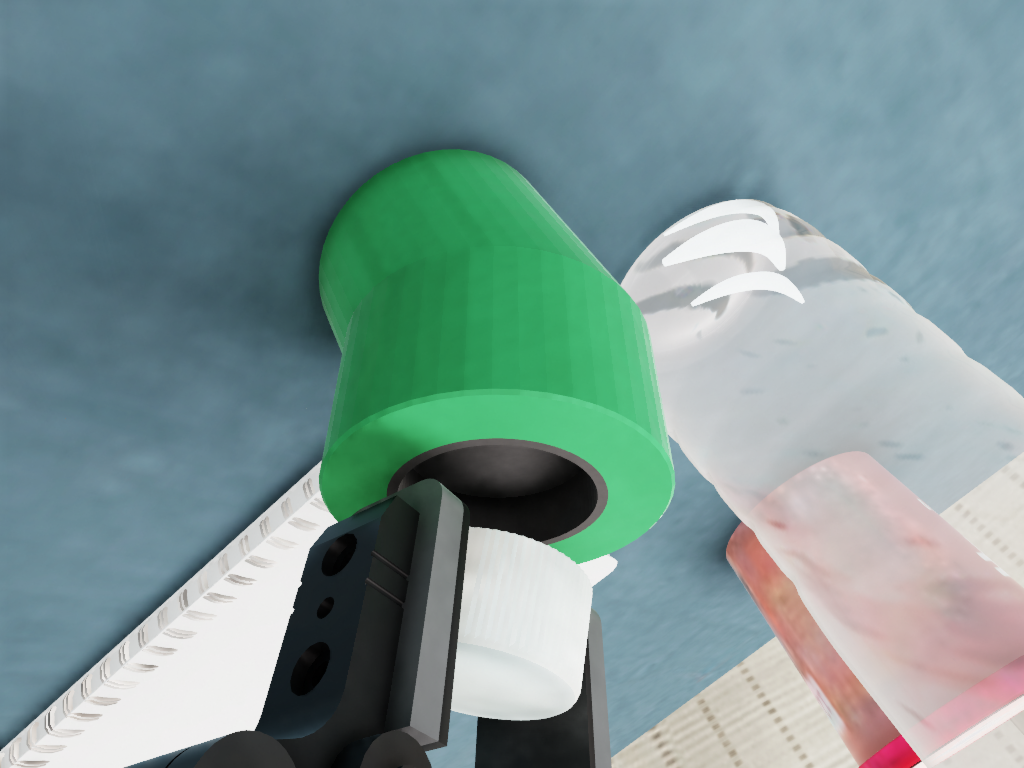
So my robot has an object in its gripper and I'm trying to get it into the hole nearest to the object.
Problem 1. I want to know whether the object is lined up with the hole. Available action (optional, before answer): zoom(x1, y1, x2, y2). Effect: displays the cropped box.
zoom(340, 408, 700, 768)
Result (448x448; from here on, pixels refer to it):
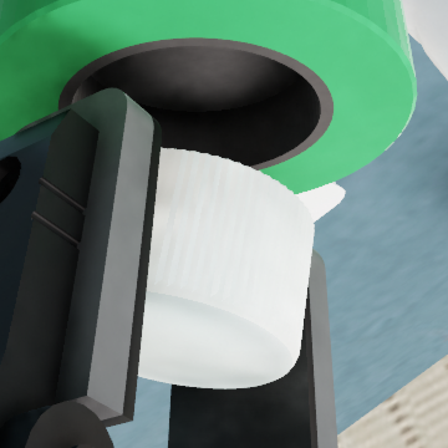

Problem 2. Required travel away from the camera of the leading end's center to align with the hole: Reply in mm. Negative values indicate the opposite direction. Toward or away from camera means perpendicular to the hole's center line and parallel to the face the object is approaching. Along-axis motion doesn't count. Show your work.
Leading end at (192, 210), hole at (196, 116)
Gap along the axis ≈ 12.5 mm
Pushed straight in, it lands at (192, 128)
Its miss has a component of 12.2 px away from the camera
Scale that way ≈ 3.52 px/mm
Offset = 12.2 / 3.52 = 3.5 mm
Answer: -3.5

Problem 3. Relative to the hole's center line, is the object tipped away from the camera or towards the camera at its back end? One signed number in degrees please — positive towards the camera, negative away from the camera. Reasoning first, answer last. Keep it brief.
Leading end at (192, 210)
10 mm back along its center line: (177, 282)
If it were straight, that would be at (191, 285)
The difference has a component of 0.9 px towards the camera
At about 2.82 px/mm, that's 0.9 / 2.82 = 0.3 mm
Its back end leans asin(0.3 / 10) = 2° that way, so its leading end points away from the camera
Answer: +2
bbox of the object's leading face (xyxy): [72, 146, 314, 264]
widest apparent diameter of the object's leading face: 245 px
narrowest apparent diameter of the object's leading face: 110 px
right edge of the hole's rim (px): (320, 116)
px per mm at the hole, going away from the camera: 3.6
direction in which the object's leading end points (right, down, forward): [0.17, -0.74, 0.65]
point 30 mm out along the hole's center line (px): (194, 338)
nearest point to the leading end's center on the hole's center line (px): (195, 199)
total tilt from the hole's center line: 10°
